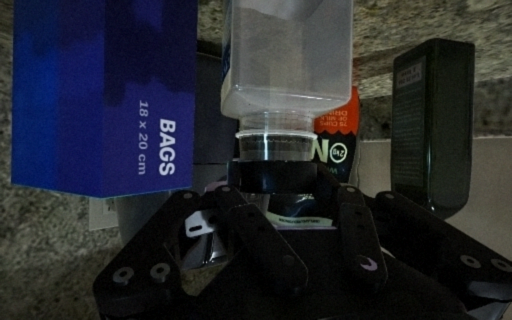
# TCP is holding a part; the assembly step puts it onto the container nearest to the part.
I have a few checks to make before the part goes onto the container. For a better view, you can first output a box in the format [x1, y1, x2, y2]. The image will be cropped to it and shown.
[170, 110, 310, 250]
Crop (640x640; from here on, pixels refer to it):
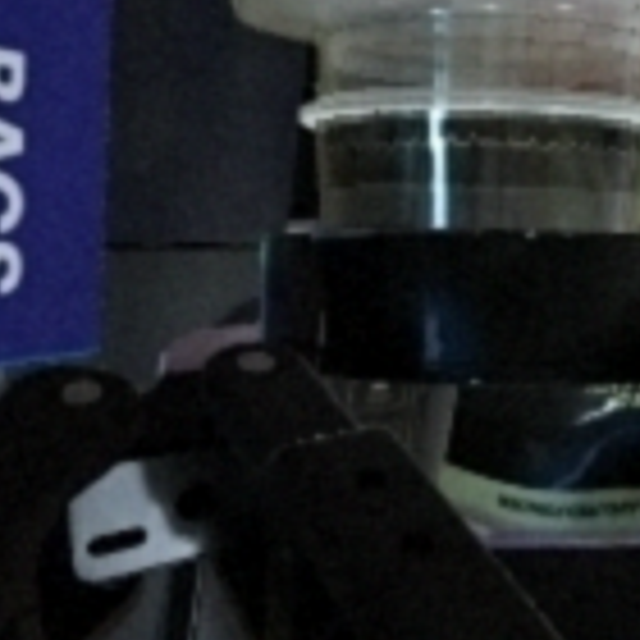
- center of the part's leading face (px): (485, 244)
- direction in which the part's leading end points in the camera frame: [0.02, -1.00, 0.06]
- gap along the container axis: 2.3 mm
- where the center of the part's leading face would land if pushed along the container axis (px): (485, 229)
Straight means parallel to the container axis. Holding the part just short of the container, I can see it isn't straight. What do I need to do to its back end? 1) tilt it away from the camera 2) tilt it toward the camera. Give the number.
1
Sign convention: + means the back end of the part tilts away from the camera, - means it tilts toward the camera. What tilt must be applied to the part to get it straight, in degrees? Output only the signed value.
+3
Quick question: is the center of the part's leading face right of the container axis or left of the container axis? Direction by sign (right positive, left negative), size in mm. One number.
0.7
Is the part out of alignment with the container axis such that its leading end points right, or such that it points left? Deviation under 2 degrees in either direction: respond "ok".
ok
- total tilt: 3 degrees
